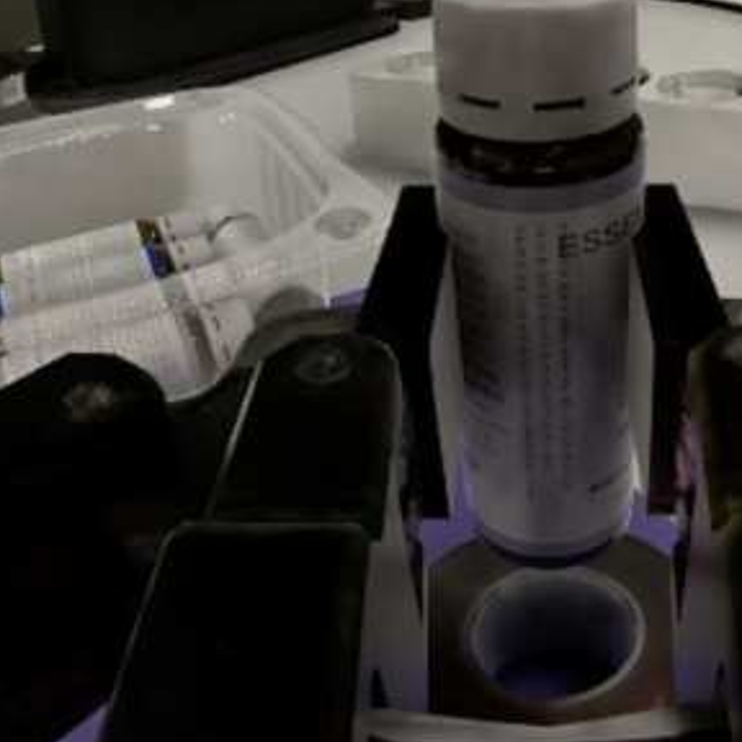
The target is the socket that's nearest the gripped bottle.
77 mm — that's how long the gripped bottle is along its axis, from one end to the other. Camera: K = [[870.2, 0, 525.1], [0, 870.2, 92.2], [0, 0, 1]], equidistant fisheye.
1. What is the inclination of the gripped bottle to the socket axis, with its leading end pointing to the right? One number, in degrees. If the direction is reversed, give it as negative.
-1
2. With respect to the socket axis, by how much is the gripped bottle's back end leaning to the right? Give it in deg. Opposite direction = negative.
+1
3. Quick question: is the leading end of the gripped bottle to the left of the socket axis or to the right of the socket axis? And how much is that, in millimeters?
0.2 mm right
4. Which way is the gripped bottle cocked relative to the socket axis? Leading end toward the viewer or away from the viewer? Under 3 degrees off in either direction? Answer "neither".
neither
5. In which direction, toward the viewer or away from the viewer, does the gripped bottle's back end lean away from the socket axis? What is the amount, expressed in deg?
1 degree toward
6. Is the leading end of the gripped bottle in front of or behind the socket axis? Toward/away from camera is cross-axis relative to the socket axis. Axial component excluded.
Behind
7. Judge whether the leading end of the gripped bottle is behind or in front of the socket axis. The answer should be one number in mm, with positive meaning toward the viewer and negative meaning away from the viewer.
-2.3
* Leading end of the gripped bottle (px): (549, 513)
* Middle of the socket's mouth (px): (554, 631)
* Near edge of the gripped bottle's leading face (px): (553, 574)
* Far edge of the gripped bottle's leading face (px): (547, 460)
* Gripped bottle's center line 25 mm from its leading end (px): (546, 384)
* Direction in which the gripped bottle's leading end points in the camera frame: [0.03, 0.94, 0.34]
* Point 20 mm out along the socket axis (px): (550, 554)
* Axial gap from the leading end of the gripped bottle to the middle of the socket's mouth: 26.6 mm
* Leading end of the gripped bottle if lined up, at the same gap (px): (548, 525)
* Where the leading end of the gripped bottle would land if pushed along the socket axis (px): (555, 620)
